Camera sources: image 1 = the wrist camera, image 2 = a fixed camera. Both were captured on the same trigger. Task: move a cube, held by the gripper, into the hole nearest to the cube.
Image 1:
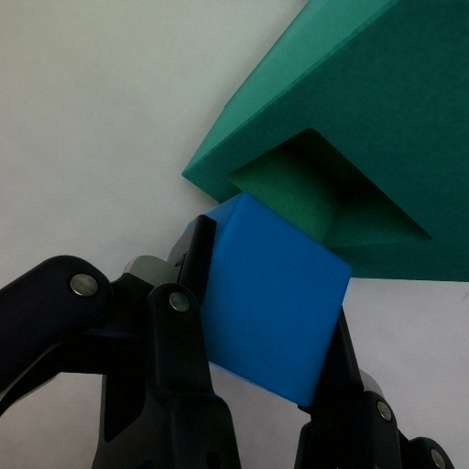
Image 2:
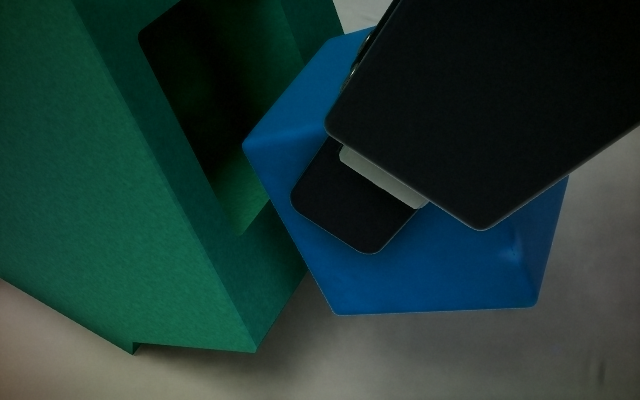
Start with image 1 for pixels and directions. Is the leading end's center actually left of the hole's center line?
yes

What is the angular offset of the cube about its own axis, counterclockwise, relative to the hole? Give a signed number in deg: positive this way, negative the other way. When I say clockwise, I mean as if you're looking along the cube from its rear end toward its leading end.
+1

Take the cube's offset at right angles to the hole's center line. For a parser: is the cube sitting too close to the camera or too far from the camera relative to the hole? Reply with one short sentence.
It is too far from the camera.

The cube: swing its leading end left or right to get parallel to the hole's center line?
right

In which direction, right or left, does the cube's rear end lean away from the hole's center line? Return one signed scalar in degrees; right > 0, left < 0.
+4

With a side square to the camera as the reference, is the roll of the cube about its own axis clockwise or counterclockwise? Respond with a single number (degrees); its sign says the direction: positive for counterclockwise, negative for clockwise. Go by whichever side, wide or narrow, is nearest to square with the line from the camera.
-26

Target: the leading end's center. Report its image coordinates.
(263, 241)

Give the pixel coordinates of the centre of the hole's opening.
(315, 204)

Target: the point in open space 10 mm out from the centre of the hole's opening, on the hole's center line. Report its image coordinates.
(303, 229)

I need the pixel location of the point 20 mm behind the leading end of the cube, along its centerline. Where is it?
(244, 286)

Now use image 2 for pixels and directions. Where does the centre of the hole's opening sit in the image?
(247, 87)

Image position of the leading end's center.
(329, 173)

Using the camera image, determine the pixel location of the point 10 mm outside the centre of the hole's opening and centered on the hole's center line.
(282, 81)

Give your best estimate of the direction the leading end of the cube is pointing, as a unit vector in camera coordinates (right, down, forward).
[-0.83, 0.12, 0.55]

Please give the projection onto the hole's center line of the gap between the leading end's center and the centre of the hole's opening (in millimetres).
11.1

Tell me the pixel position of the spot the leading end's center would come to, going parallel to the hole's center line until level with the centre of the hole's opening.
(291, 176)

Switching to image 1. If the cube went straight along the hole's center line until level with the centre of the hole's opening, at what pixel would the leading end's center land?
(275, 217)

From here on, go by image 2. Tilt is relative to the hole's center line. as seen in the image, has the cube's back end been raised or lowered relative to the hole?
it's been raised.

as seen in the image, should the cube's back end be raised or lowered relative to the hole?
it should be lowered.
